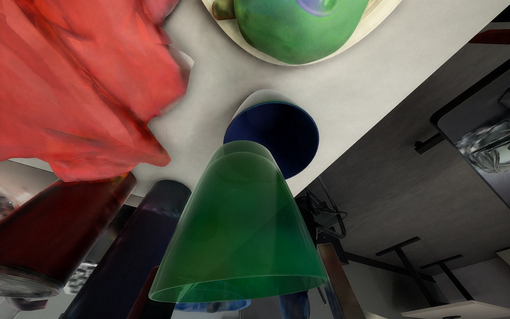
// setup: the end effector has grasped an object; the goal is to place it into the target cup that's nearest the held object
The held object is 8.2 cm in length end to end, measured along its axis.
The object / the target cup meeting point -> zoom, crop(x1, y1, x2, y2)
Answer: crop(80, 9, 390, 319)
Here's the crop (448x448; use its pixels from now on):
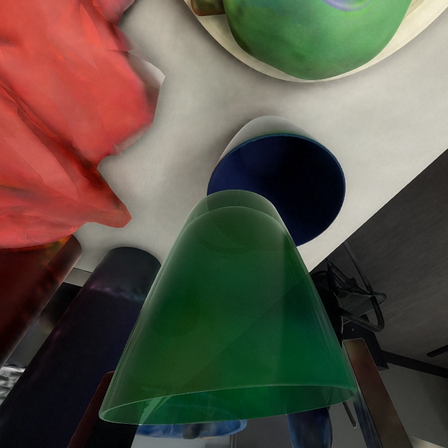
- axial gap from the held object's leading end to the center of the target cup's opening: 8.0 mm
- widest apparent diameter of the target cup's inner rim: 134 px
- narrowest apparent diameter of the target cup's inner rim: 111 px
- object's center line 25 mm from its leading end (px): (235, 260)
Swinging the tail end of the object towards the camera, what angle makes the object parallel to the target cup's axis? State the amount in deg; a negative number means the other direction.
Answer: 7
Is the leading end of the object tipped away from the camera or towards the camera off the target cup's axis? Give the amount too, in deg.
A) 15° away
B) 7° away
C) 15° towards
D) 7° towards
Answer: D
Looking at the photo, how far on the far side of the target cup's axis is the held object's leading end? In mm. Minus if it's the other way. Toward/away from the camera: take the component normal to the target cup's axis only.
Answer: 8.1
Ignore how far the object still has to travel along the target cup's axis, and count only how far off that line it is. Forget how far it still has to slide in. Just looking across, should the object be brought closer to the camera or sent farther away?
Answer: closer
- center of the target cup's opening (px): (276, 202)
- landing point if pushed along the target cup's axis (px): (234, 215)
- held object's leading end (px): (234, 223)
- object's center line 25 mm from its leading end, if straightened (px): (232, 257)
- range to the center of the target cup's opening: 13.5 cm
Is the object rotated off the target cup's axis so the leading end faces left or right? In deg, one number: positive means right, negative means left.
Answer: -3
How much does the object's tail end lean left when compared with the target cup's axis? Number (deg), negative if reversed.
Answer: -3
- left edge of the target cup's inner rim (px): (209, 204)
